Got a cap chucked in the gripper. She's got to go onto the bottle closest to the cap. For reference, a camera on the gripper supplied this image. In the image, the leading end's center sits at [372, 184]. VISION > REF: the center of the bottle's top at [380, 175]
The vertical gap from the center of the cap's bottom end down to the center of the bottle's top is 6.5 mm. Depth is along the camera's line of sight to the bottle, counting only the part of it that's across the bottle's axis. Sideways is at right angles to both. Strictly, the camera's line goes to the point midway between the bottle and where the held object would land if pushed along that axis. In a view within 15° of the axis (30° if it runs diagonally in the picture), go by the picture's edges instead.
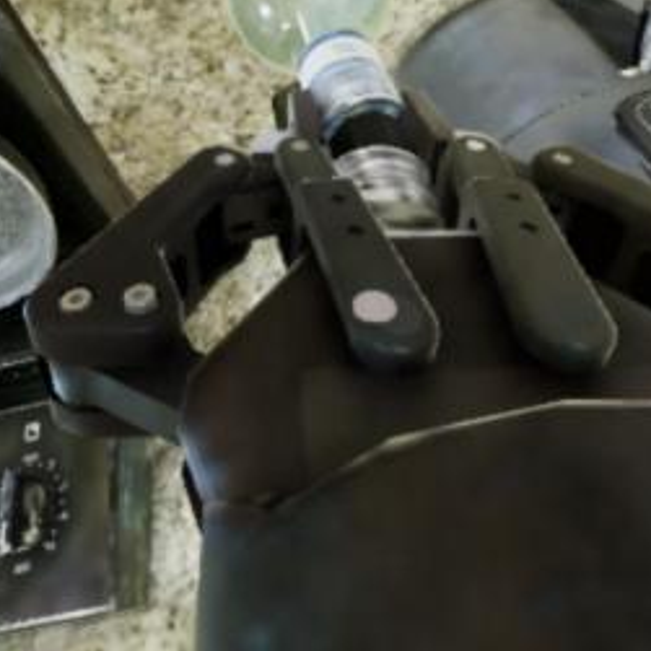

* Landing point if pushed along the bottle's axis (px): [366, 168]

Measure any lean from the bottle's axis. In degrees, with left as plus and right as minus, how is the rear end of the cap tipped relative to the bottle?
+6.0°

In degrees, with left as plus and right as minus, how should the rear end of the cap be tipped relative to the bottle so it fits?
-6.0°
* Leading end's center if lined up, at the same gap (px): [386, 191]

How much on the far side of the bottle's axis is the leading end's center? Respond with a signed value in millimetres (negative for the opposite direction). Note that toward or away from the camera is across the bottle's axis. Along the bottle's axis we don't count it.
-4.7

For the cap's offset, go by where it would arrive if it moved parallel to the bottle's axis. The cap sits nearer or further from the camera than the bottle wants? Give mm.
Nearer, 4.7 mm.
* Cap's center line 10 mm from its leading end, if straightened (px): [383, 213]
